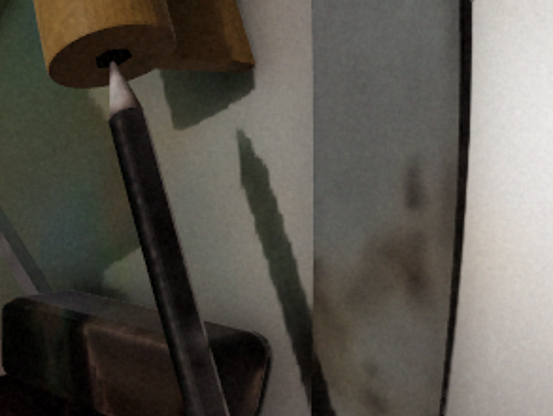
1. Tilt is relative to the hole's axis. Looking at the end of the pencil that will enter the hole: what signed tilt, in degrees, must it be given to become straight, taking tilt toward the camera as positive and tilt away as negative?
3.9°
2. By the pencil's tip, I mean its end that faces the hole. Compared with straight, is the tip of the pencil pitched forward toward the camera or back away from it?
The tip is pitched back away from the camera.
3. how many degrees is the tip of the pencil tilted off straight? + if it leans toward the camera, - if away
-3.9°
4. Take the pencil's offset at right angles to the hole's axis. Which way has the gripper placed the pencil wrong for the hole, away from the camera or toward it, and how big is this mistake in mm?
Toward the camera, 9.4 mm.
